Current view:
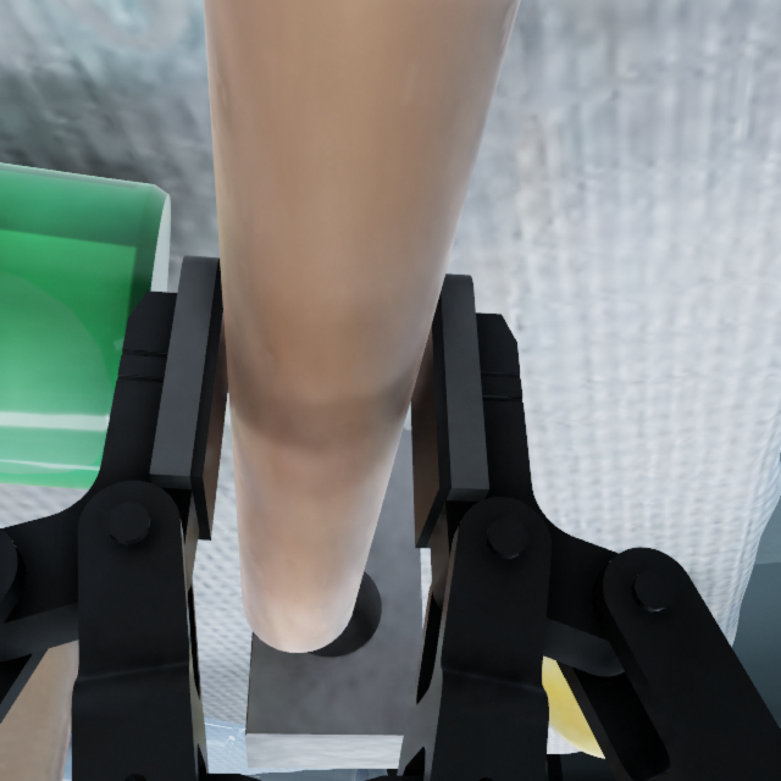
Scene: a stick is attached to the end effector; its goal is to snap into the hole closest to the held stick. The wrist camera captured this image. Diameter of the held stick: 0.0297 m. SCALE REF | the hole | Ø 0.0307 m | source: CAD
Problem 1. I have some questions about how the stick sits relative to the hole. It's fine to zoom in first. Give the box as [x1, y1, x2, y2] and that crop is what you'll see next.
[170, 400, 530, 760]
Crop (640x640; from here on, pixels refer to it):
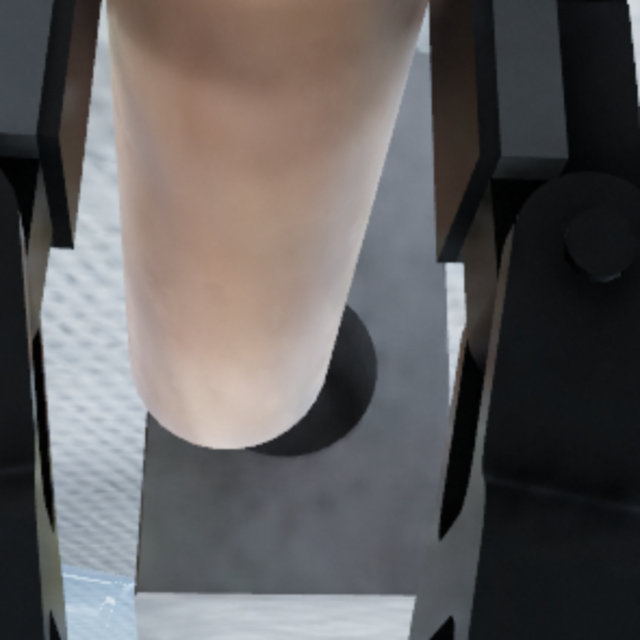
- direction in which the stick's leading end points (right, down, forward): [-0.12, 0.51, 0.85]

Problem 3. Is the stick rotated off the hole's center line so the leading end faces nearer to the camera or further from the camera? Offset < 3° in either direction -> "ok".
ok

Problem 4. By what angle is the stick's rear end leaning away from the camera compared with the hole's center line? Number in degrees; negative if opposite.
-1
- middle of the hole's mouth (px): [285, 366]

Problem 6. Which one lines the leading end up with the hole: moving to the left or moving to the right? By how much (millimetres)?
9.1 mm right
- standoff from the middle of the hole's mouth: 24.1 mm

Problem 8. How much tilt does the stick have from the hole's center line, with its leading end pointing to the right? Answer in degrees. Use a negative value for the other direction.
0
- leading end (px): [229, 355]
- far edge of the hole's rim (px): [296, 280]
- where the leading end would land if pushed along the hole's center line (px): [224, 405]

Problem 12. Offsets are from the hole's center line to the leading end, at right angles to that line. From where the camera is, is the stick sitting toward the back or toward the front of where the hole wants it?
front

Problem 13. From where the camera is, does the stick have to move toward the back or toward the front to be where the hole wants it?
back
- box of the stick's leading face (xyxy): [131, 265, 325, 451]
